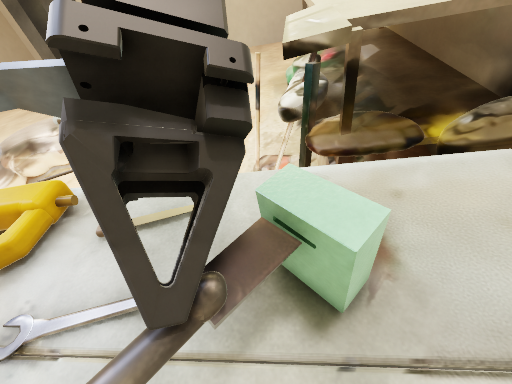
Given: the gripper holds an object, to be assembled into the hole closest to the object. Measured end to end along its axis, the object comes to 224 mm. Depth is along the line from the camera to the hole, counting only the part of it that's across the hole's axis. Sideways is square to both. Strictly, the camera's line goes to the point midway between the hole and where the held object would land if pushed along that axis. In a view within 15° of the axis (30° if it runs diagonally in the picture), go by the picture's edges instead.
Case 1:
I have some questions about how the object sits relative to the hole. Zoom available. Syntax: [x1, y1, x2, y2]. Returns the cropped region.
[120, 124, 380, 384]
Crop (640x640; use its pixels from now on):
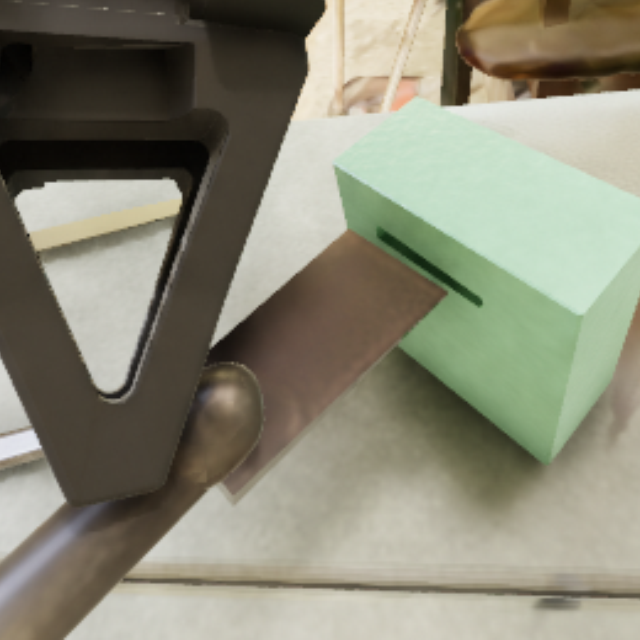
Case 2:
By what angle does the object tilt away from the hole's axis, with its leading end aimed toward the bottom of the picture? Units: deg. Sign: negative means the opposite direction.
-1
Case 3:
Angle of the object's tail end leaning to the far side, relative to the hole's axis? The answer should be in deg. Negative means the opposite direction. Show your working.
If it were straight, the object would be seen about 66° from end-on
It's seen about 64° from end-on
Its tail end leans 66 - 64 = 2° to the near side, so its leading end points to the far side
So: -2
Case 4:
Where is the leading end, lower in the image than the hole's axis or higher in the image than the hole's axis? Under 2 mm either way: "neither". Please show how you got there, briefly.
Leading end at [395, 259], hole at [425, 264]
Gap along the axis ≈ 5.6 mm
Pushed straight in, it lands at [411, 244]
Its miss has a component of 24.2 px toward the top of the picture
Scale that way ≈ 4.24 px/mm
Offset = 24.2 / 4.24 = 5.7 mm
So: Higher
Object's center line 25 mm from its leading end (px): [321, 331]
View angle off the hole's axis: 65 degrees
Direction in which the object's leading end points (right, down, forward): [0.69, -0.55, 0.47]
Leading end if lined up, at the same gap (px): [410, 278]
